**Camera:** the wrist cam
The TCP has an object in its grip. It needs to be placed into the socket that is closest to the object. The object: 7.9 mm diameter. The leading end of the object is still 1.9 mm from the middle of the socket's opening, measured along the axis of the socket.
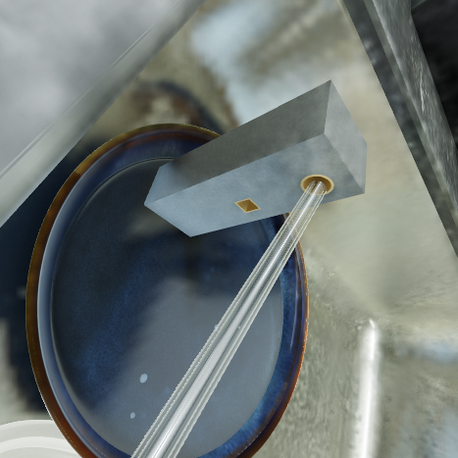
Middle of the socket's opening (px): (316, 185)
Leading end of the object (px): (317, 188)
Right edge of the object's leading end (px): (326, 190)
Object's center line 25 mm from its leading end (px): (297, 221)
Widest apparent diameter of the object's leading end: 18 px
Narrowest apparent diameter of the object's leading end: 16 px
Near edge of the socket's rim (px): (318, 176)
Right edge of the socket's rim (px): (331, 186)
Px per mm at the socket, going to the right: 2.4
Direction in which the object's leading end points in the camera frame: [0.47, -0.61, 0.64]
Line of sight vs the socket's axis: 51°
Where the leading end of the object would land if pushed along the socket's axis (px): (317, 185)
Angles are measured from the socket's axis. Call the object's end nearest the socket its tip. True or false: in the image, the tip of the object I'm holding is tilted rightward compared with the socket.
True
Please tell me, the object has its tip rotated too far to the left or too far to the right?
Too far to the right.
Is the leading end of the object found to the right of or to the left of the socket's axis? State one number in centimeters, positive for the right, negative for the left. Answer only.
0.04
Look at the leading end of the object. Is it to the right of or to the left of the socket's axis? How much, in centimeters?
0.04 cm right
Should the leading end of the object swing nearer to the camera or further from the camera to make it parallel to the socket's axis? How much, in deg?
20° nearer
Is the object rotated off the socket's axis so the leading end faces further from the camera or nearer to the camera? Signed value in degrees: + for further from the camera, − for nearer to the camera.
20
